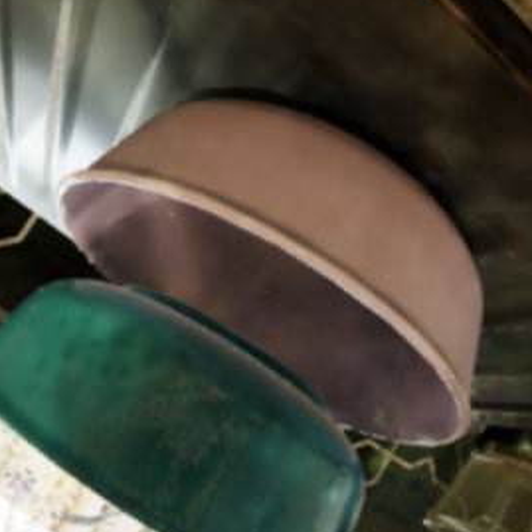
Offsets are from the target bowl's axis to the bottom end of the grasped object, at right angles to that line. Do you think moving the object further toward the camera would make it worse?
No
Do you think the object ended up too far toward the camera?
No
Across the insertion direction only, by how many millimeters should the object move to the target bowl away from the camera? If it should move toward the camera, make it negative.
-15 mm
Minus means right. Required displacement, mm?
-2 mm
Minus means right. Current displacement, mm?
2 mm
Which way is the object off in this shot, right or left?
It's off to the left.
